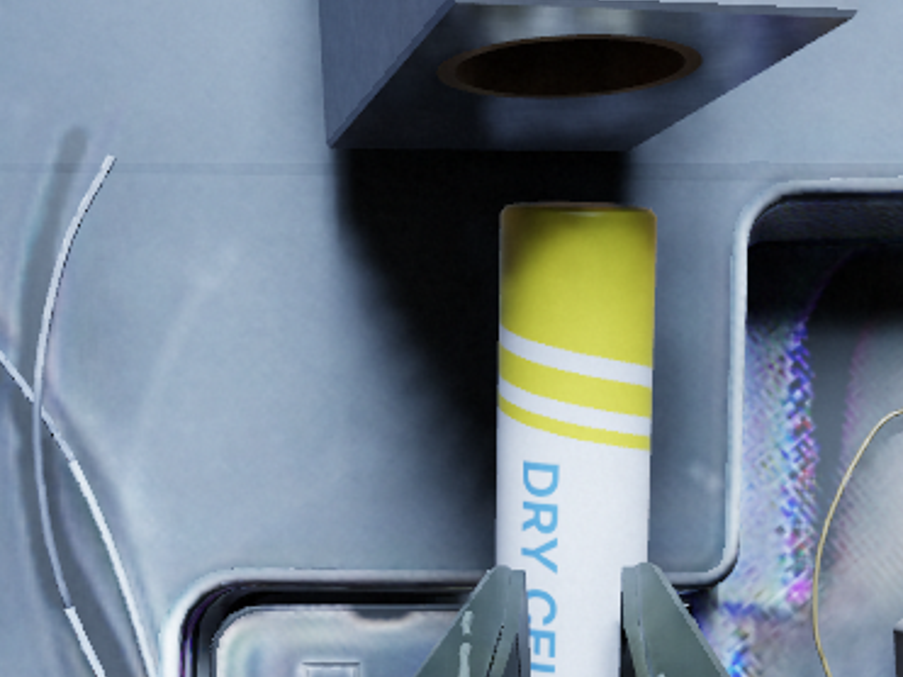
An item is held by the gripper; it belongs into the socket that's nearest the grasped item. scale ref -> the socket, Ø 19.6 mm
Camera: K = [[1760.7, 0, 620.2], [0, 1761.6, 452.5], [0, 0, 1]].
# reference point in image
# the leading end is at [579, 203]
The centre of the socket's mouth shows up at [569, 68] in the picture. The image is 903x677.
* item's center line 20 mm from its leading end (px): [574, 424]
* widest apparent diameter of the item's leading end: 156 px
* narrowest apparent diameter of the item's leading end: 5 px
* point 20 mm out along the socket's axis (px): [582, 304]
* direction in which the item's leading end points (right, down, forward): [0.03, -0.99, -0.17]
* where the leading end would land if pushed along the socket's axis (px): [572, 90]
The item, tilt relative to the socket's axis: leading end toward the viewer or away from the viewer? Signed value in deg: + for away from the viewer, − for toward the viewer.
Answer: -11
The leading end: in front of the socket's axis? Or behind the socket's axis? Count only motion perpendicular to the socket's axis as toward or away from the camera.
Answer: behind
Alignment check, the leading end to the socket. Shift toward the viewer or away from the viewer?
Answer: toward
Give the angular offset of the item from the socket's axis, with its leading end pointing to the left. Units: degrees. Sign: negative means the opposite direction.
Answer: -4
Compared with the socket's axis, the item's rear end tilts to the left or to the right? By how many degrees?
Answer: 4° left
